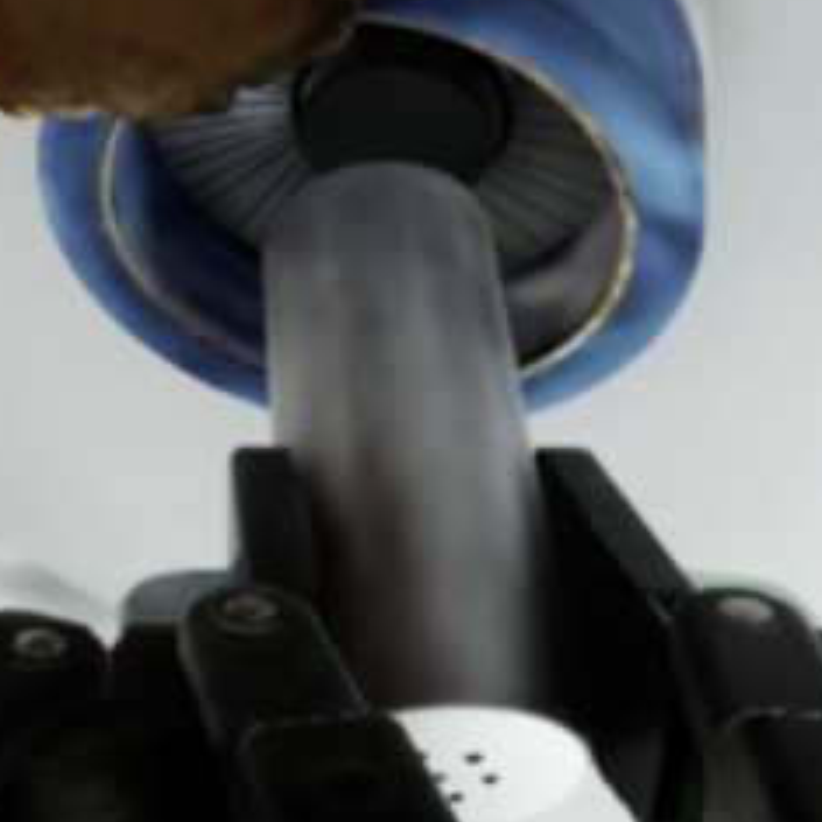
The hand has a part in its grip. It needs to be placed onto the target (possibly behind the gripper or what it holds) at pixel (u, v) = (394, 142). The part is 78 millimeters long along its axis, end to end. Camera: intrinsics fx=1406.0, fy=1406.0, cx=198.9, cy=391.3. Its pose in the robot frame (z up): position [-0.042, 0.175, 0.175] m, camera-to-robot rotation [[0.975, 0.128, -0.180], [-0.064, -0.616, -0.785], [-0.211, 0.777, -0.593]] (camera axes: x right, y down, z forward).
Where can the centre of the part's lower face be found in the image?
(375, 248)
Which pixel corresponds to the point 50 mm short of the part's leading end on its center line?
(411, 549)
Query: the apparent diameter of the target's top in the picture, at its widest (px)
201 px
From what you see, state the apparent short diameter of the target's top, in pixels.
151 px
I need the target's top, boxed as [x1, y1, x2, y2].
[296, 61, 497, 216]
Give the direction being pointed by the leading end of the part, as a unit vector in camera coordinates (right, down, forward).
[0.00, -0.76, 0.64]
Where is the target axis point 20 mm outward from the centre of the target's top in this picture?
(375, 239)
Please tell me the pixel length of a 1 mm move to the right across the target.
6.8
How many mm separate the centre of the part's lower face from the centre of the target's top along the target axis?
20.2 mm
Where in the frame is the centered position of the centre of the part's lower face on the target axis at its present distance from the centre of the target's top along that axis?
(375, 240)
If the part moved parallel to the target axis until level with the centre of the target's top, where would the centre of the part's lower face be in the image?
(394, 150)
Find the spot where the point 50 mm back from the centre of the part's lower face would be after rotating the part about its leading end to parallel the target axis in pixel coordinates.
(317, 551)
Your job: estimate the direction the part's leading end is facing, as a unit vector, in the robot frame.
[-0.22, -0.03, -0.98]
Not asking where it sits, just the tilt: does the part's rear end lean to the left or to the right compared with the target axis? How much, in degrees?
right, 12°
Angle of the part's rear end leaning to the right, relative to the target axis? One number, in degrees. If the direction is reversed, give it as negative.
+12
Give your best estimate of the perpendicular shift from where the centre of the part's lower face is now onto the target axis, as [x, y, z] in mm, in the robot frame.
[-0.1, 1.6, 0.0]
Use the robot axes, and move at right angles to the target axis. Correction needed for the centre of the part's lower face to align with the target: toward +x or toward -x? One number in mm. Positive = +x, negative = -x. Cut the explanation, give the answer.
-0.1
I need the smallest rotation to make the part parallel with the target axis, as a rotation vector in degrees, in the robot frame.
[2, -12, 0]
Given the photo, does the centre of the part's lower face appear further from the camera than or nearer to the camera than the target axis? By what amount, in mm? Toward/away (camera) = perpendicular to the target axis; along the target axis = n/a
further, 1.5 mm
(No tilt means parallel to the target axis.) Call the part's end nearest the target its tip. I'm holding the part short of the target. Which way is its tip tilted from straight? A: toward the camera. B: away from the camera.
B
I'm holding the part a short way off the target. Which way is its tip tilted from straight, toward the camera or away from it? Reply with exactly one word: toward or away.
away
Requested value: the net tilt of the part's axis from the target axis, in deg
13°
